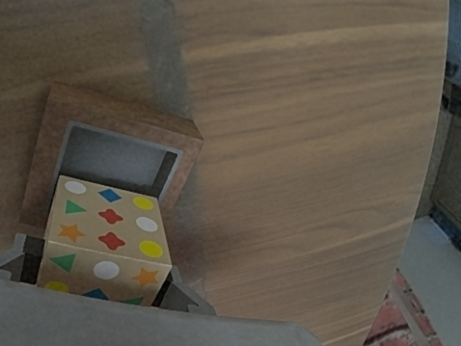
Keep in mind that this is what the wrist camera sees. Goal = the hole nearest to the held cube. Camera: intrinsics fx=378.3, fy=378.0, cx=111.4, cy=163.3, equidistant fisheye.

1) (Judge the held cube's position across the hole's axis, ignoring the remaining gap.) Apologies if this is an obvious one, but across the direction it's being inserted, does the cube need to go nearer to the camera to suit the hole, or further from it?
nearer
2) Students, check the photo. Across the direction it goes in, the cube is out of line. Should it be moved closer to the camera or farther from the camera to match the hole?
Closer
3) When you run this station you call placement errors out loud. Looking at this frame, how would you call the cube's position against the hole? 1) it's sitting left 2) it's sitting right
1
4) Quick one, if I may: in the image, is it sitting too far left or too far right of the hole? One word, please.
left
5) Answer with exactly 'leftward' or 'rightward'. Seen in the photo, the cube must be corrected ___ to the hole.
rightward
